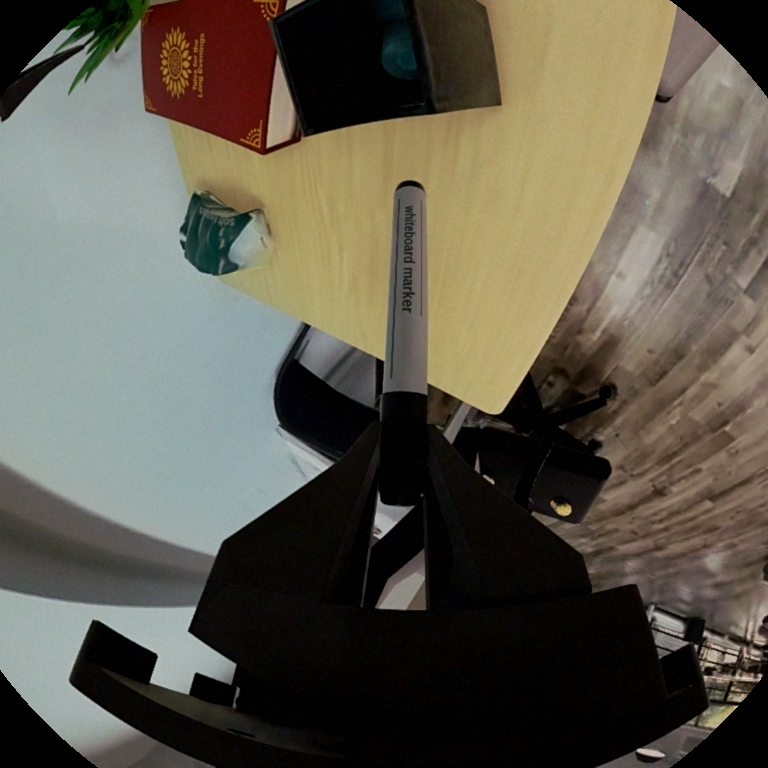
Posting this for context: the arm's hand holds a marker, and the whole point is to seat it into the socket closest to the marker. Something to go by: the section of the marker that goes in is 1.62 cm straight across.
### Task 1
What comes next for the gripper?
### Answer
Tilt the marker's tail end 14° away from the camera, pivoting on its leading end. Shift the marker 3.7 mm away from the camera. Then guide it straight in.
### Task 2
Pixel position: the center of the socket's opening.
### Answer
(409, 60)
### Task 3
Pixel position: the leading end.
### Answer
(410, 189)
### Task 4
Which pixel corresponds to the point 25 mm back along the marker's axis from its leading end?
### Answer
(409, 225)
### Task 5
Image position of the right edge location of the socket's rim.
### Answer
(422, 61)
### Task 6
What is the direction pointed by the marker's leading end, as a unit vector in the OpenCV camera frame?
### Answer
[0.05, -0.97, 0.23]
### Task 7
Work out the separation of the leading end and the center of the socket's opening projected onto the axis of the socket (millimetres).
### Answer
121.7
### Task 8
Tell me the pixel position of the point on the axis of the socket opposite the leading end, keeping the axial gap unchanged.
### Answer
(410, 193)
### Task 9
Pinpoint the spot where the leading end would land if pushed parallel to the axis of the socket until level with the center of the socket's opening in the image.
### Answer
(409, 57)
